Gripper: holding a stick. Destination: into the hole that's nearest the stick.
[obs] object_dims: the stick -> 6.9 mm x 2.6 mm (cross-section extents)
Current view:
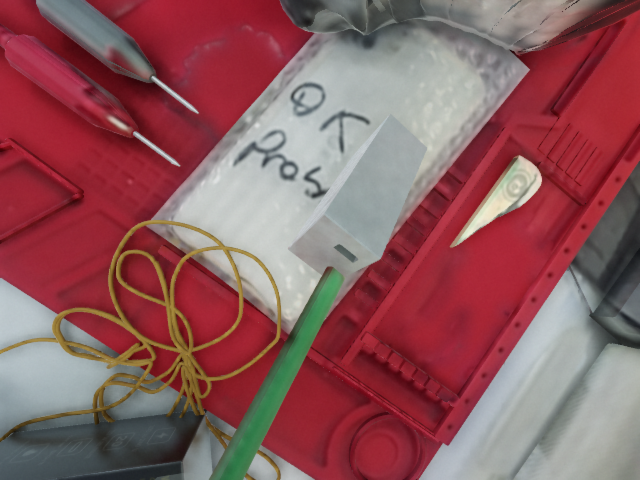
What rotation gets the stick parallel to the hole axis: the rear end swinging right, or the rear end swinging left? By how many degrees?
0°
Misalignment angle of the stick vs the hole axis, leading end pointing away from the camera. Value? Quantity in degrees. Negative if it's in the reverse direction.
1
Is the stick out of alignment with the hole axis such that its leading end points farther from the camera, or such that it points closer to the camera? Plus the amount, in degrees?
1° farther
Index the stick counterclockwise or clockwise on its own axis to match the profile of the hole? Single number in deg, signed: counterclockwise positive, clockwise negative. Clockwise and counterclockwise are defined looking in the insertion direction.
25
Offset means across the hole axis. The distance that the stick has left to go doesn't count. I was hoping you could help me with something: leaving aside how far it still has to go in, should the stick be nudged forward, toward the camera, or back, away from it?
forward
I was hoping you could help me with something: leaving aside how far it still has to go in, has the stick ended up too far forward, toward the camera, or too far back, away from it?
back
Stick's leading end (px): (338, 270)
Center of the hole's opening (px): (346, 253)
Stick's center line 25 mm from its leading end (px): (299, 345)
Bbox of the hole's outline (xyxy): [334, 244, 358, 262]
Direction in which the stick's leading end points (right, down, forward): [0.44, -0.68, 0.58]
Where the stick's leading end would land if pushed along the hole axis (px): (342, 263)
